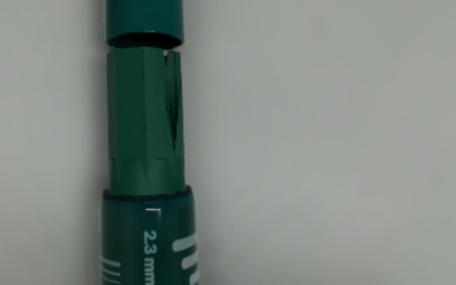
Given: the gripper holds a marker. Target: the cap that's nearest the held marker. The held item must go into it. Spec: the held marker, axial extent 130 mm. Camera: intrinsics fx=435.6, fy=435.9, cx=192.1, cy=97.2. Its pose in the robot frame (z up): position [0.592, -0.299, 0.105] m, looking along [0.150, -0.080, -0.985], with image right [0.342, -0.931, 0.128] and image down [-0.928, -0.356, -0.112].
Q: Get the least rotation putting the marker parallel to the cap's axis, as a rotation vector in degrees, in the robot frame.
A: [-1, 3, 0]
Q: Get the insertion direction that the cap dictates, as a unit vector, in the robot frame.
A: [0.93, 0.37, 0.00]
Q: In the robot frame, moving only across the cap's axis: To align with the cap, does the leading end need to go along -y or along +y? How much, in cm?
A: 0.0 cm
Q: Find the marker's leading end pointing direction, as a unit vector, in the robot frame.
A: [0.92, 0.38, 0.05]
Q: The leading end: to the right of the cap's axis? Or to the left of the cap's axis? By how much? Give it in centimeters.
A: 0.0 cm
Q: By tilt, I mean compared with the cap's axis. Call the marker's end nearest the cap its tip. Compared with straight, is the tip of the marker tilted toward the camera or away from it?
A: The tip is tilted 3° toward the camera.
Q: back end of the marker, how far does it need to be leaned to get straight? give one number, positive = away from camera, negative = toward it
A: -3°
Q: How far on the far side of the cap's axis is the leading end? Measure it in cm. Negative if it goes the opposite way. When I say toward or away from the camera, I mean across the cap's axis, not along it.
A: -0.5
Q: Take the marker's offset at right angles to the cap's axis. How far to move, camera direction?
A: 5 mm away from the camera.
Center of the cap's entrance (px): (144, 42)
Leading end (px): (144, 53)
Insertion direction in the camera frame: [-0.03, -0.99, 0.11]
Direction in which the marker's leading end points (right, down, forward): [-0.03, -1.00, 0.06]
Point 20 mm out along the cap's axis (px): (146, 132)
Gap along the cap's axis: 0.3 cm
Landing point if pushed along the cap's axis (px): (143, 37)
